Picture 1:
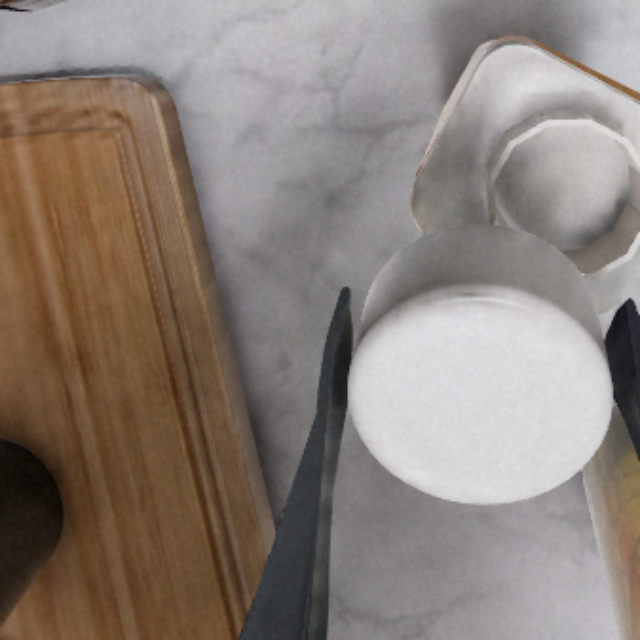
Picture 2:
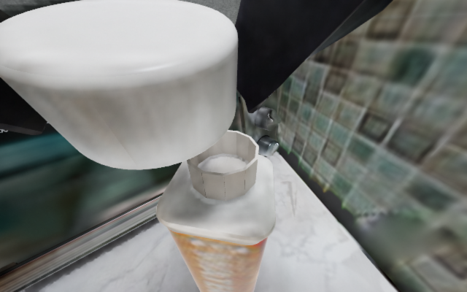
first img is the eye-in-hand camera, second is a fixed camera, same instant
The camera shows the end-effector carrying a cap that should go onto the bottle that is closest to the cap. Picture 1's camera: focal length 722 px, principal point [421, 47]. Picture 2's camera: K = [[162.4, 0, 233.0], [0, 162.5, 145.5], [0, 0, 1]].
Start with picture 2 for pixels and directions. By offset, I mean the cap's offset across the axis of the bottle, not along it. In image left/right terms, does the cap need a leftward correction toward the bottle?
No
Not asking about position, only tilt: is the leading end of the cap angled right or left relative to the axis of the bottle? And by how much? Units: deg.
left, 1 deg
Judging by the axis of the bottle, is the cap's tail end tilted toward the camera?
yes
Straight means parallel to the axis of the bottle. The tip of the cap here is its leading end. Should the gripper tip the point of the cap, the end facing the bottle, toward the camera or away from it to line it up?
Toward the camera
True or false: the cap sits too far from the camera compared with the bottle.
False
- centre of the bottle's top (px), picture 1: [570, 201]
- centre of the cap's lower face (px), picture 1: [480, 322]
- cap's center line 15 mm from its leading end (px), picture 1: [480, 384]
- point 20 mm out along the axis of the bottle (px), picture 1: [584, 226]
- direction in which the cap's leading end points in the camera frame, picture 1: [0.08, -0.30, 0.95]
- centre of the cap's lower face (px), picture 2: [162, 107]
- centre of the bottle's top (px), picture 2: [222, 148]
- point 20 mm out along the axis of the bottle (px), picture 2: [220, 111]
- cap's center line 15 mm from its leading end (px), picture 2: [143, 51]
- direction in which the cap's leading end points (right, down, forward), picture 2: [-0.06, 0.62, 0.78]
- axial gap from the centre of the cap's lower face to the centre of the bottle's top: 30.8 mm
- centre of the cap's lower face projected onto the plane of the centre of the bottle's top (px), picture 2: [183, 180]
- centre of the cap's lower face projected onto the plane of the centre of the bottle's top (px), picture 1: [478, 265]
